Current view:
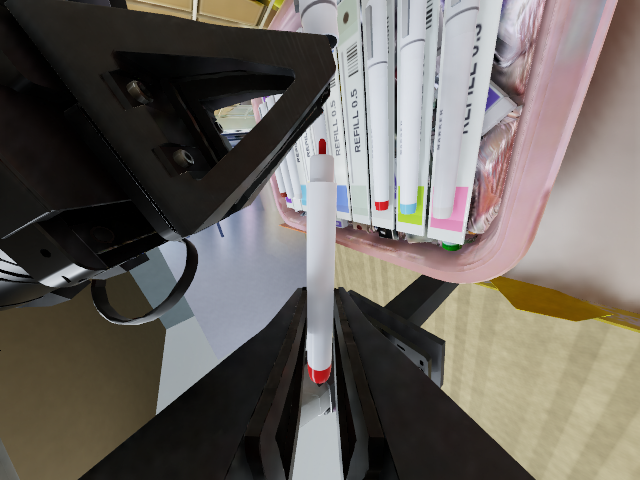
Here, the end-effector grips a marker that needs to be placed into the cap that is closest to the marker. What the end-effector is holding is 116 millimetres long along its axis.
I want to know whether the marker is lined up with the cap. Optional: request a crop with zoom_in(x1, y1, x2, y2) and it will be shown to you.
zoom_in(180, 0, 520, 340)
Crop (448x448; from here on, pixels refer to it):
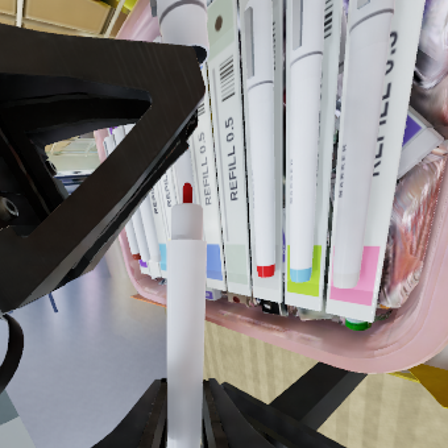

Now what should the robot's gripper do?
Swing the marker's back end 10° right and 9° farther from the camera, pivoting on its leading end. Shift the marker 5.4 mm right and 8.7 mm farther from the camera. Then push it straight in.
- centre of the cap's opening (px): [188, 59]
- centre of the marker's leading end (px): [187, 182]
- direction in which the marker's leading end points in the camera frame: [0.01, -0.98, -0.19]
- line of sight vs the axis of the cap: 64°
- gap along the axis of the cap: 33.7 mm
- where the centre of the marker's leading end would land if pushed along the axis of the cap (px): [166, 44]
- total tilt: 13°
